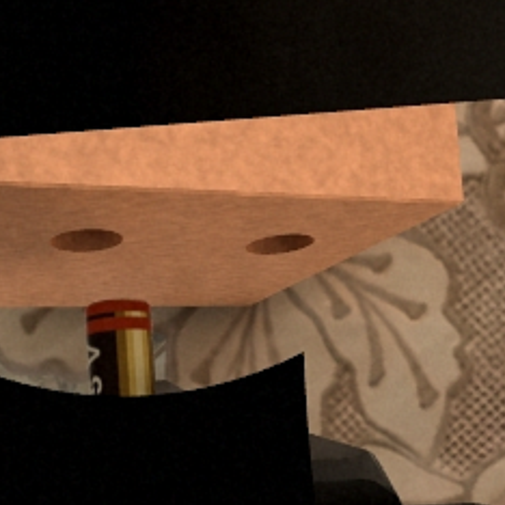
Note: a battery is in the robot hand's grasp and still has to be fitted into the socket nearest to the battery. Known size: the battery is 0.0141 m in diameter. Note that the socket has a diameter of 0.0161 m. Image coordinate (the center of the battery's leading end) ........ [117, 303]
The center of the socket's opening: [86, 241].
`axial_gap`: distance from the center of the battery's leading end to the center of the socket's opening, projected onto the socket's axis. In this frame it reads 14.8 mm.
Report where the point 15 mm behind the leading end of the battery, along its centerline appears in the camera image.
[121, 374]
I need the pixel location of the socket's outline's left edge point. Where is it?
[49, 243]
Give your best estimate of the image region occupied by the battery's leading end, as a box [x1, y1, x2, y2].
[84, 296, 150, 310]
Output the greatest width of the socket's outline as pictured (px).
74 px
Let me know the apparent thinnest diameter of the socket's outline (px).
22 px
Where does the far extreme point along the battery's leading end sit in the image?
[117, 310]
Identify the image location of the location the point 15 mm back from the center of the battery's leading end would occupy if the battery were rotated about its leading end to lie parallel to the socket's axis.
[122, 373]
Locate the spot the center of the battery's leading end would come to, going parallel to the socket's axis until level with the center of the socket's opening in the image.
[112, 235]
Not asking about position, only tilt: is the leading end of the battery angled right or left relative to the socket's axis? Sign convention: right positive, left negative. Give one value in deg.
0
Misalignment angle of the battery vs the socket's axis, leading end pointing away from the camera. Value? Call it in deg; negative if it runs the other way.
-1
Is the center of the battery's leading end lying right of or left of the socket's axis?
right
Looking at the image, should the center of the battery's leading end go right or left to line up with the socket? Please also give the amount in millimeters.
left, 5.8 mm
